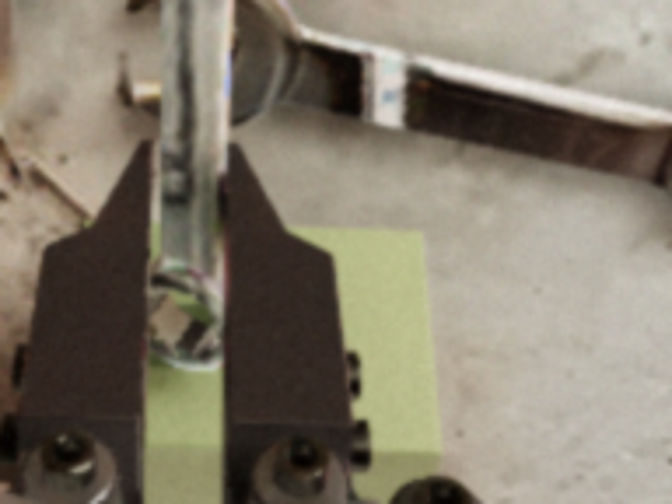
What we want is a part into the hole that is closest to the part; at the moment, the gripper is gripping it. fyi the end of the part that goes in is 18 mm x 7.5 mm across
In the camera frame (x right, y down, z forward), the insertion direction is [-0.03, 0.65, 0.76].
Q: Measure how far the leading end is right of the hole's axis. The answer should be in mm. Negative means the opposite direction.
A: -0.6

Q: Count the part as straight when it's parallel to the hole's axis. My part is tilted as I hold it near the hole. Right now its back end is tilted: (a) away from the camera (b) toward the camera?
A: a

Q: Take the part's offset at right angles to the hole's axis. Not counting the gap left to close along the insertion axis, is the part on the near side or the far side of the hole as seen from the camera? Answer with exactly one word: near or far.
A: near

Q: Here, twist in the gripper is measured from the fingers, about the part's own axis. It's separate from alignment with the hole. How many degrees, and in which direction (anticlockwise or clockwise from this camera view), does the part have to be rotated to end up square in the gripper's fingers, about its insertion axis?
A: 24°, anticlockwise

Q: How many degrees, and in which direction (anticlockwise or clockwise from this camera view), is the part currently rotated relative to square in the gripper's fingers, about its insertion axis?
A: 24°, clockwise

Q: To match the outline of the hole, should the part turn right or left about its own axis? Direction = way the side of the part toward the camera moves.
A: right

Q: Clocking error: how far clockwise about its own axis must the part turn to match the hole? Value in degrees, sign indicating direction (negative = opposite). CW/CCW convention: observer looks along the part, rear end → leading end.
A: -22

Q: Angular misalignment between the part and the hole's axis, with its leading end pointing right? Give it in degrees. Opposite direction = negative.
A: 0

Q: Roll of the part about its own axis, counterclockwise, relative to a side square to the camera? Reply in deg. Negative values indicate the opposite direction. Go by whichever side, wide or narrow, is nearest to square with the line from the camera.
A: -25
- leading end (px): (191, 353)
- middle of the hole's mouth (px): (195, 335)
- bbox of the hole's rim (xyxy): [126, 301, 261, 370]
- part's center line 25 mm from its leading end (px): (190, 221)
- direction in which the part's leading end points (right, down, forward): [-0.01, 0.90, 0.43]
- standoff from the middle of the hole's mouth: 8.1 mm
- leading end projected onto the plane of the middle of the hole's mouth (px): (191, 375)
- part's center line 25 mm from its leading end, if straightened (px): (191, 277)
